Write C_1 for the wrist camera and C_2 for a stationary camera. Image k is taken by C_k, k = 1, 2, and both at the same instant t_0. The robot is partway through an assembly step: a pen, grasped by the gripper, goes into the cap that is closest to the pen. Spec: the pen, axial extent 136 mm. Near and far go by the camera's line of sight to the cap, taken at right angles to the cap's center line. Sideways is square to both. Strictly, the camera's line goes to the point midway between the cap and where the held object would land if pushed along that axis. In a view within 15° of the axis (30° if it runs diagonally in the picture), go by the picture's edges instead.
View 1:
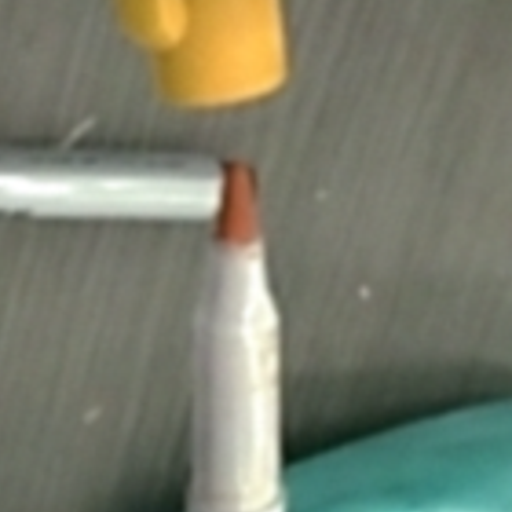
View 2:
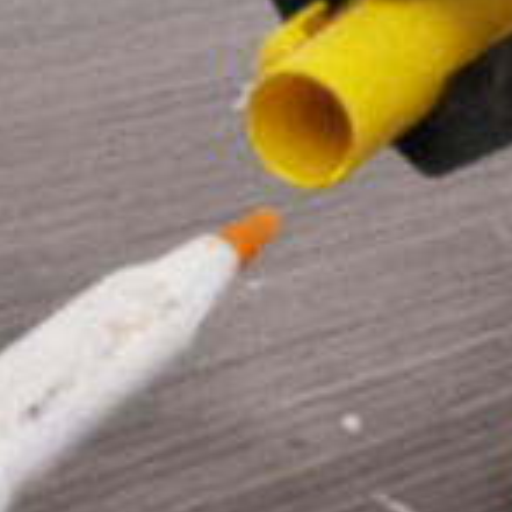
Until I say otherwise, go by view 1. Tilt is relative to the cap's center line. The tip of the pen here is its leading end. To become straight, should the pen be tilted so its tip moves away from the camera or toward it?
It should be tilted so its tip moves away from the camera.
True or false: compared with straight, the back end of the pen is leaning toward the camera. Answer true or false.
false
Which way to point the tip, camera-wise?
Away from the camera.
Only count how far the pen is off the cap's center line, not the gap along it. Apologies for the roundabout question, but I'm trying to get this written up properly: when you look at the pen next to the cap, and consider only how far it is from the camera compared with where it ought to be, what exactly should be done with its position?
Move it closer to the camera
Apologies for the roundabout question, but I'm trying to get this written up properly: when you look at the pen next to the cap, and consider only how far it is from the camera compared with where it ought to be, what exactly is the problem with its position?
It's too far from the camera
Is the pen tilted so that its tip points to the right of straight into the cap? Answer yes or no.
yes
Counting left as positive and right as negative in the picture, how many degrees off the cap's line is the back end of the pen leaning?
8°
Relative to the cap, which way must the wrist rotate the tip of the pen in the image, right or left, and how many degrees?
Left, 8 degrees
